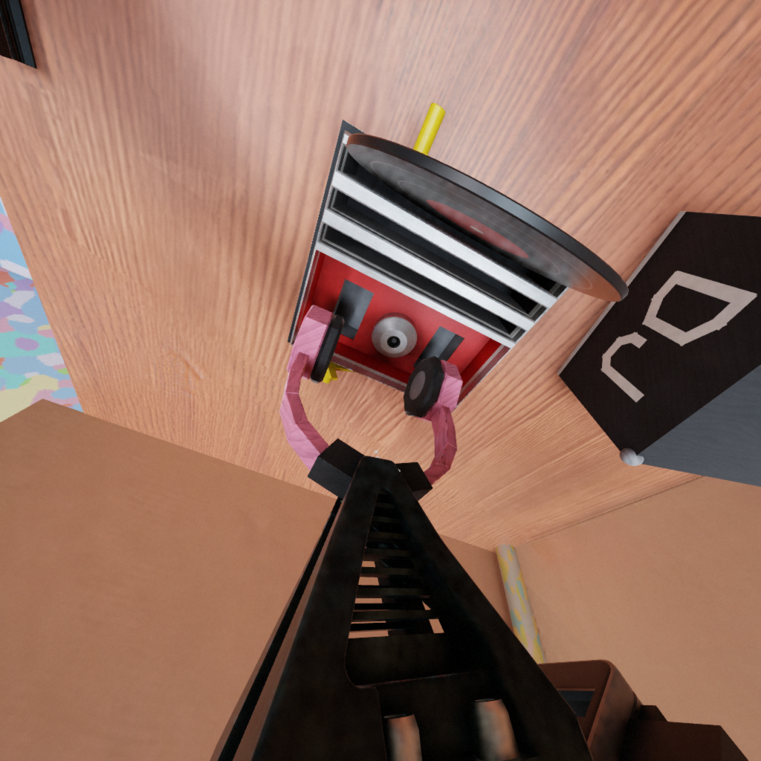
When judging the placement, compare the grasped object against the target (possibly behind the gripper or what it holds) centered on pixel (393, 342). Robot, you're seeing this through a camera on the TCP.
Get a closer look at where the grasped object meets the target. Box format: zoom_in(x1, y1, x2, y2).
zoom_in(240, 300, 480, 540)
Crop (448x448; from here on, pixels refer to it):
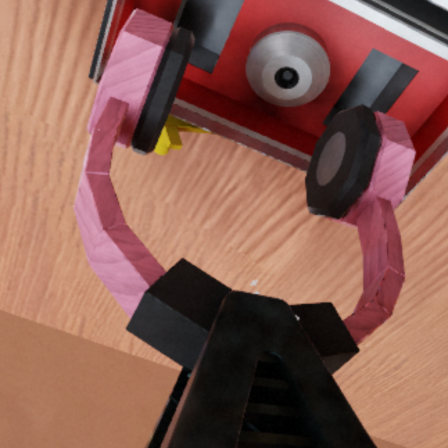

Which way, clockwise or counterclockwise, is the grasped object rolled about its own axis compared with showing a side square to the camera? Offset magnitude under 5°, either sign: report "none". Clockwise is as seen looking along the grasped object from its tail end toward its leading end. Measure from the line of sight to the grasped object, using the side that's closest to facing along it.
Clockwise

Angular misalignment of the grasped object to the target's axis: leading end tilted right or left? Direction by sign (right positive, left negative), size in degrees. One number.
-5

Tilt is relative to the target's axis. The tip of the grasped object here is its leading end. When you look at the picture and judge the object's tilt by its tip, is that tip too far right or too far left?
The tip is too far left.
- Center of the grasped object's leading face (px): (256, 98)
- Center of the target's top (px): (286, 78)
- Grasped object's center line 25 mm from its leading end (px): (255, 134)
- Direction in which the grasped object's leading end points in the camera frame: [0.02, -0.61, 0.79]
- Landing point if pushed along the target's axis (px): (261, 76)
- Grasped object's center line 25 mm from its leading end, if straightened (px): (249, 133)
